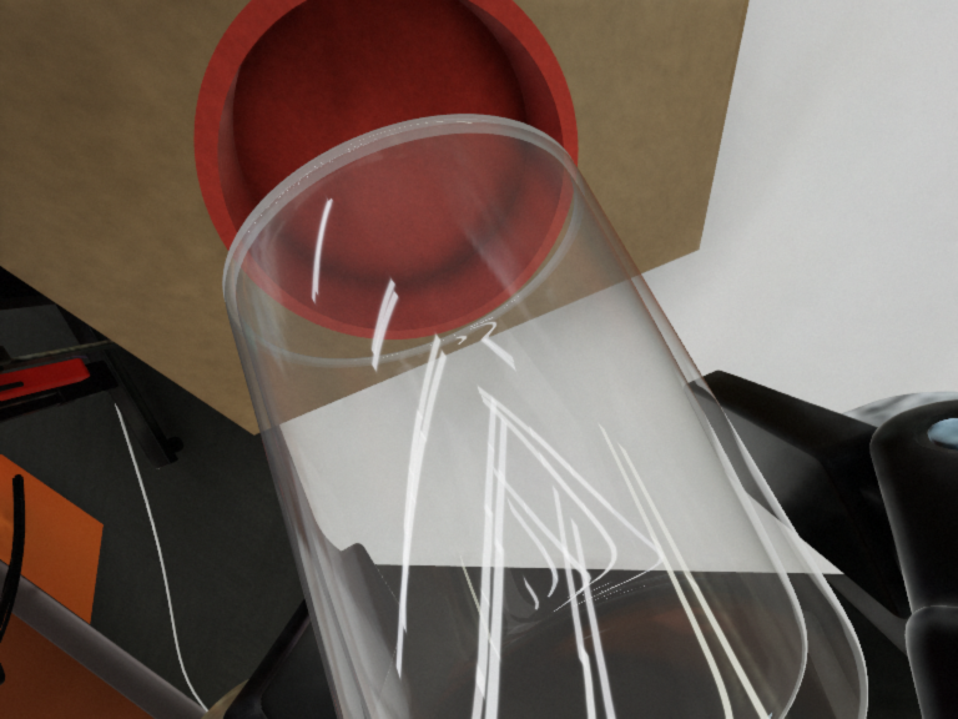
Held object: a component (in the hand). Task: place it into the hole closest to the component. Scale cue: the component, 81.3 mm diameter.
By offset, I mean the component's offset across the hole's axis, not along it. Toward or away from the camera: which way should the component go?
Toward the camera
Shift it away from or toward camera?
Toward
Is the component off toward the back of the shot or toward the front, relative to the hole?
Toward the back
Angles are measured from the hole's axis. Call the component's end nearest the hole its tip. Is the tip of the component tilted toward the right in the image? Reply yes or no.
no
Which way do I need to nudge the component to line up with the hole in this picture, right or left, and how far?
Right, 3.4 mm
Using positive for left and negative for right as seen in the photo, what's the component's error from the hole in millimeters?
+3.4 mm
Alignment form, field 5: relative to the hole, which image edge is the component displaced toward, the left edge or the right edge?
Left edge
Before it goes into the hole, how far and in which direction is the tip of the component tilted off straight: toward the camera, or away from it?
23.0° toward the camera
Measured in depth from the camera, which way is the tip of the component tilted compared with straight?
Toward the camera
